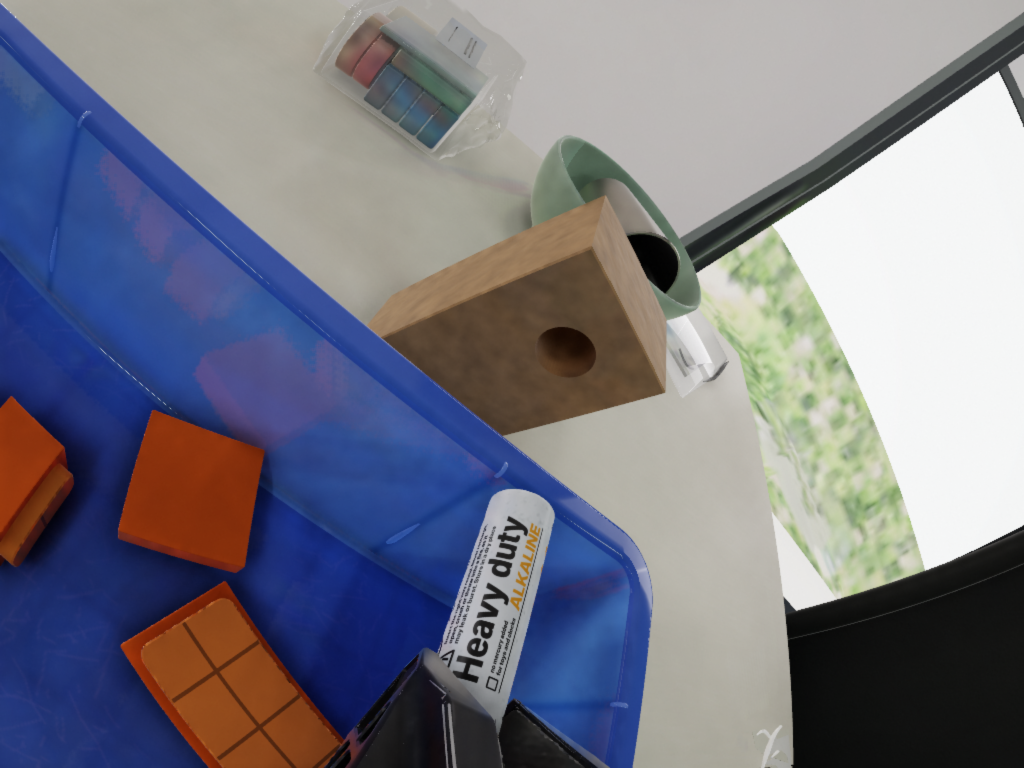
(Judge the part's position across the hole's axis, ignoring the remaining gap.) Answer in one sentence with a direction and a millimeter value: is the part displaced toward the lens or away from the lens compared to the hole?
It is displaced 5 mm away from the lens.
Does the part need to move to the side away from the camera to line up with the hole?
No
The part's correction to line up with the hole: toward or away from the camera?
Toward
